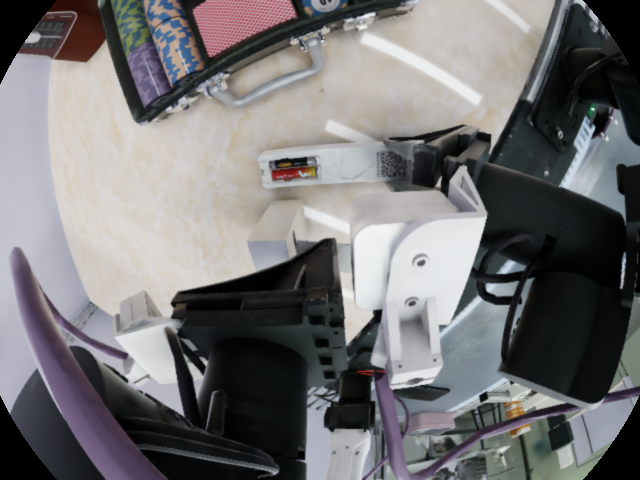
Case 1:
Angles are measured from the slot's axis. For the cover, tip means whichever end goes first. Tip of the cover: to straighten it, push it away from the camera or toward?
Toward

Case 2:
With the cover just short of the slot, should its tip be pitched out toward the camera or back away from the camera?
Out toward the camera

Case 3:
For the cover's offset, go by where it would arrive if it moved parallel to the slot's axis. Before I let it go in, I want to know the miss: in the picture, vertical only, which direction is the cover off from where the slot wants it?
Down

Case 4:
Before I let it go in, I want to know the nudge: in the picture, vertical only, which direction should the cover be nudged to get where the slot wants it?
Up

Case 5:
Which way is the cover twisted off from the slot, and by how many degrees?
Clockwise, 21°

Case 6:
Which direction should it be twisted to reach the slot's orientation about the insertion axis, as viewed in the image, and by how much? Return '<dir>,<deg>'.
counterclockwise,21

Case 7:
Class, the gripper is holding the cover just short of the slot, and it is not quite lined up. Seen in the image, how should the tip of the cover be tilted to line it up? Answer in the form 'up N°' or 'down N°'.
down 6°

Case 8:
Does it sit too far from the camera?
No.

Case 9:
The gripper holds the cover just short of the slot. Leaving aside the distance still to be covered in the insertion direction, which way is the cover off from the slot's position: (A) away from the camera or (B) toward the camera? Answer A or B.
B

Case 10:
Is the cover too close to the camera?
Yes.
